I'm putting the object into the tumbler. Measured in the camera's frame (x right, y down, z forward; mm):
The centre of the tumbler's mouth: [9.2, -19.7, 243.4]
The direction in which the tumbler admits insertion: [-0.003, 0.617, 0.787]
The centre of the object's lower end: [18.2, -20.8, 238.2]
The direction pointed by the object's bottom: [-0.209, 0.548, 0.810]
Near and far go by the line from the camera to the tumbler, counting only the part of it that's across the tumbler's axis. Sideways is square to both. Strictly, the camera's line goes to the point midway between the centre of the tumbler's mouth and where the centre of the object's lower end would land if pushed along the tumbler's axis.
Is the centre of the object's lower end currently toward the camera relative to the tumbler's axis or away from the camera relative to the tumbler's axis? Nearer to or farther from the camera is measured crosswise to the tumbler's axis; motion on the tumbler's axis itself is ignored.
Toward
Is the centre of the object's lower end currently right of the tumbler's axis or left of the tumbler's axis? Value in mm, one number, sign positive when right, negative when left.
9
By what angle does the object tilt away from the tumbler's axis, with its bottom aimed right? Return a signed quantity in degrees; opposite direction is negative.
-12
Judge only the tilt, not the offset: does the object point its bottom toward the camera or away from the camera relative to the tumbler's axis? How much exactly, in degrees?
Away, 3°
